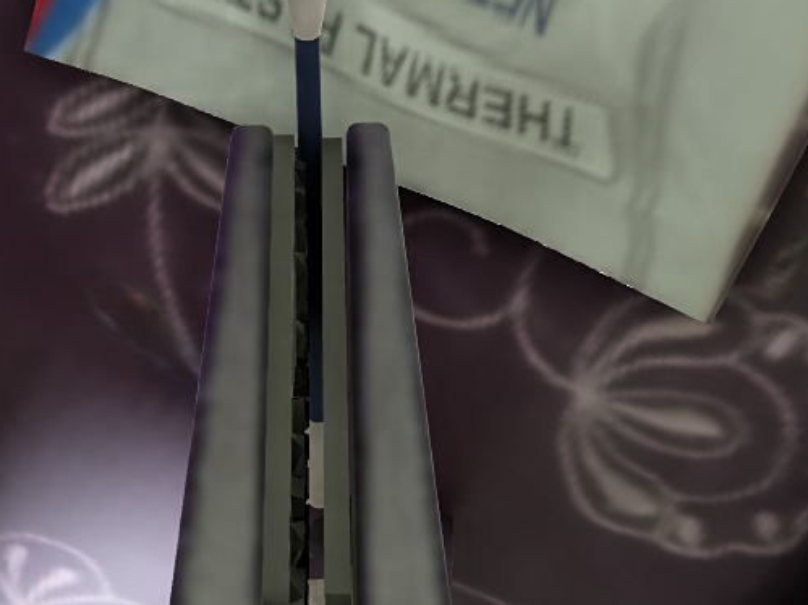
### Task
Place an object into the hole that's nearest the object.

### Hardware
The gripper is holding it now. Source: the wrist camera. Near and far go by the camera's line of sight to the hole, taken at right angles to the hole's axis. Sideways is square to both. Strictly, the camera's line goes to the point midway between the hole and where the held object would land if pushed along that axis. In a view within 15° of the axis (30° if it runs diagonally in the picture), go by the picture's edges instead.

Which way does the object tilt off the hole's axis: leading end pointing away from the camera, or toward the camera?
away
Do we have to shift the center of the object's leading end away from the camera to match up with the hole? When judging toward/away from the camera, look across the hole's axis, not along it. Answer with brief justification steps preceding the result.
Leading end at (319,503), hole at (325,536)
Gap along the axis ≈ 1.6 mm
Pushed straight in, it lands at (325,511)
Its miss has a component of 20.5 px away from the camera
Scale that way ≈ 6.16 px/mm
Offset = 20.5 / 6.16 = 3.3 mm
So: no
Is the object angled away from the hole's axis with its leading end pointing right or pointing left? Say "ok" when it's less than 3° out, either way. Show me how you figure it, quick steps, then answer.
Leading end at (319,503)
50 mm back along its center line: (310,167)
If it were straight, that would be at (126,198)
The difference has a component of 168.9 px right
At about 9.94 px/mm, that's 168.9 / 9.94 = 17.0 mm
Its rear end leans asin(17.0 / 50) = 20° that way, so its leading end points left
So: left
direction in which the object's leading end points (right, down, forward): [0.07, 0.80, 0.59]
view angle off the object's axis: 40°
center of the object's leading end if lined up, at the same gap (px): (320,527)
